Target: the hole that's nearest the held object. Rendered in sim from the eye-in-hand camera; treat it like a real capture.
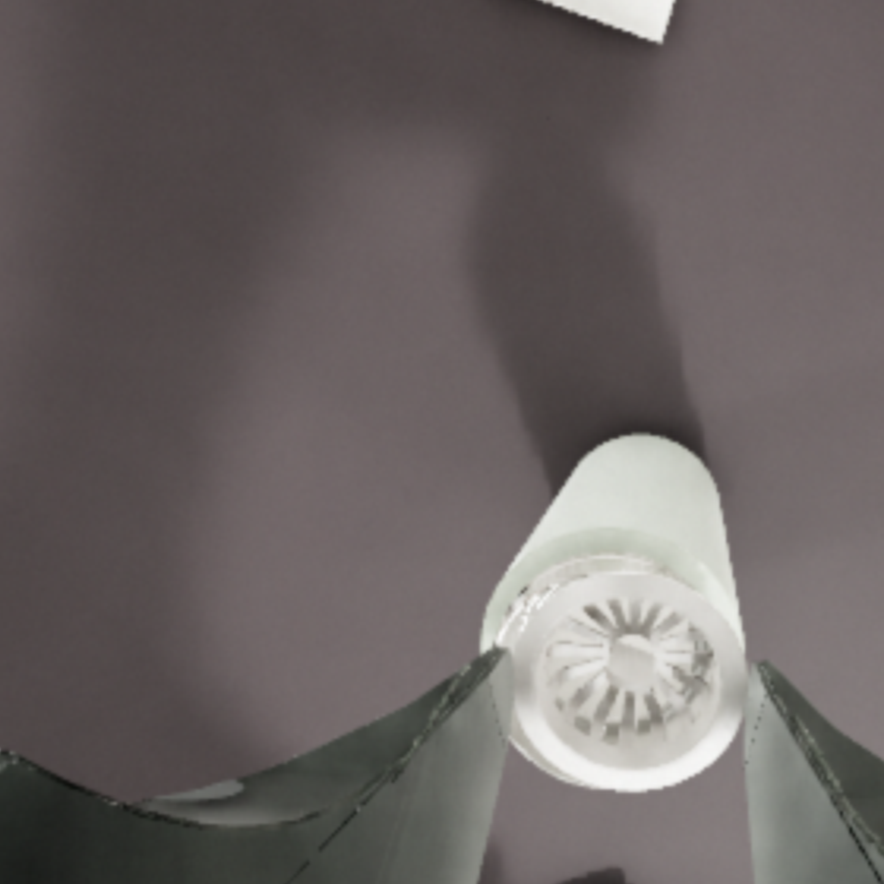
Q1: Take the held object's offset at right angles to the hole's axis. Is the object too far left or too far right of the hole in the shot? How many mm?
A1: Right, 4.4 mm
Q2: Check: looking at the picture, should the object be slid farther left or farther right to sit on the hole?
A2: Farther left
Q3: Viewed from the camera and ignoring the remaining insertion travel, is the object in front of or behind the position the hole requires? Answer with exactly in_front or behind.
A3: in_front
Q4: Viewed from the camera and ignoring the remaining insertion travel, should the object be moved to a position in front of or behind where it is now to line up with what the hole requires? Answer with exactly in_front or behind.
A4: behind
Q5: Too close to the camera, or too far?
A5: Too close.
